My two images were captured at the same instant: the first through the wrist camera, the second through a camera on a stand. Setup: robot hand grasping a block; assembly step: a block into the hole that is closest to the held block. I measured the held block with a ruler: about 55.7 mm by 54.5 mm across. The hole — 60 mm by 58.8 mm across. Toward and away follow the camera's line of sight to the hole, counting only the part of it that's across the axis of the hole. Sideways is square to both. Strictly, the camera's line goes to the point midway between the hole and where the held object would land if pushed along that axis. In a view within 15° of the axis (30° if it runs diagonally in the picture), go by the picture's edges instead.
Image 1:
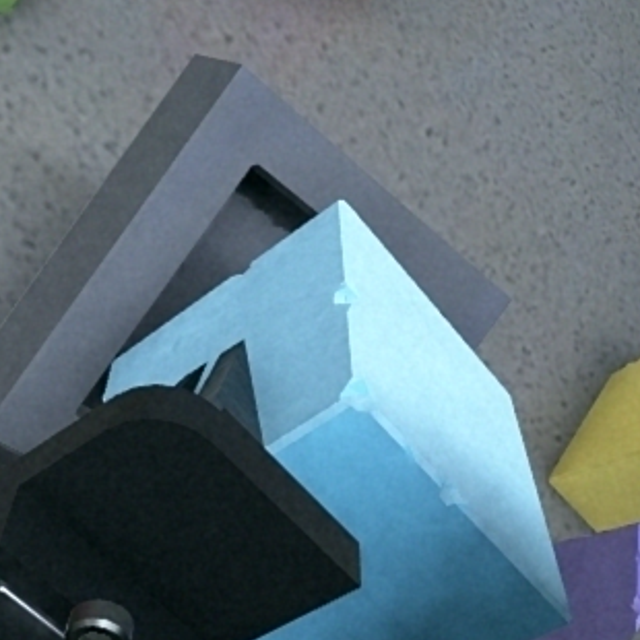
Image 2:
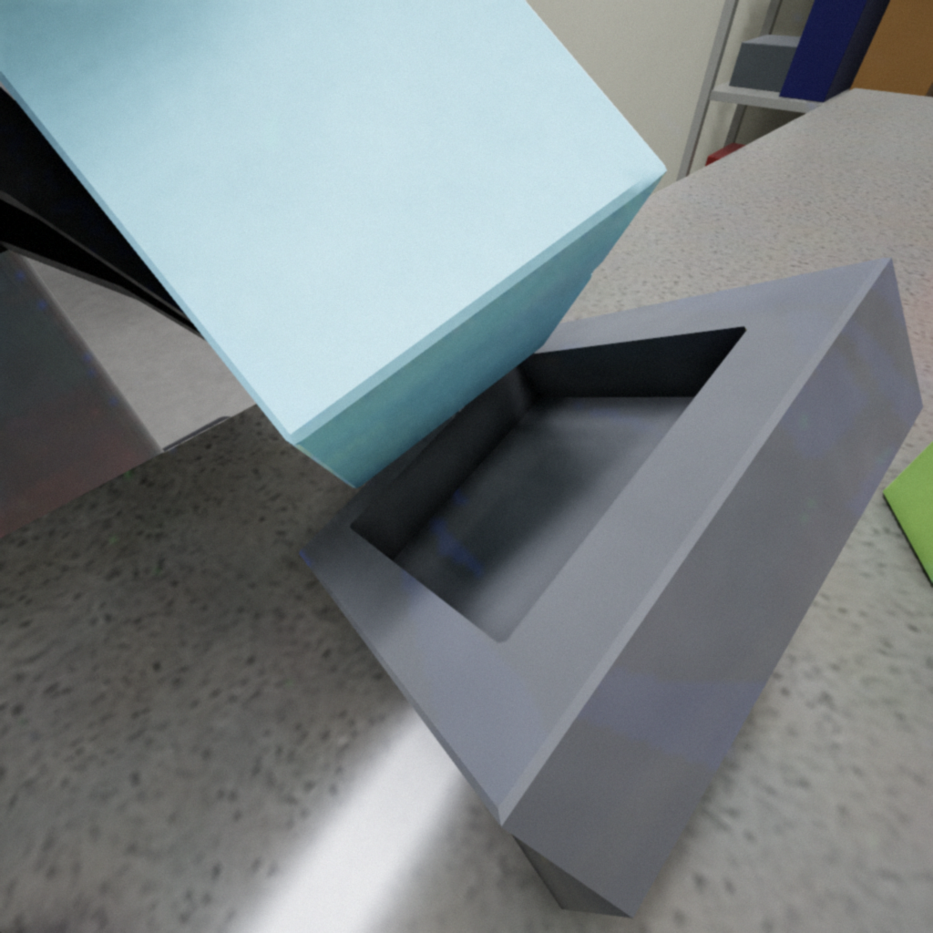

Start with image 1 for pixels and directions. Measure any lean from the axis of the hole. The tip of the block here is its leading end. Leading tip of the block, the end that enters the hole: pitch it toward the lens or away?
Toward the lens
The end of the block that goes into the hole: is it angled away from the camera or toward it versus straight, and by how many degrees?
Away from the camera, 8°
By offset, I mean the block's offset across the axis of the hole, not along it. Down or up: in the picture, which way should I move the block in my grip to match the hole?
down
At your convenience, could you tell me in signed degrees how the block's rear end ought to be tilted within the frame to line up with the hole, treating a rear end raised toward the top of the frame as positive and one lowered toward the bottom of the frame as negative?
+26°
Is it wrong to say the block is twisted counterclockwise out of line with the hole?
Yes
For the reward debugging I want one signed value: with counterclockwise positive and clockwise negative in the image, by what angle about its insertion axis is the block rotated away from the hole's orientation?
-9°
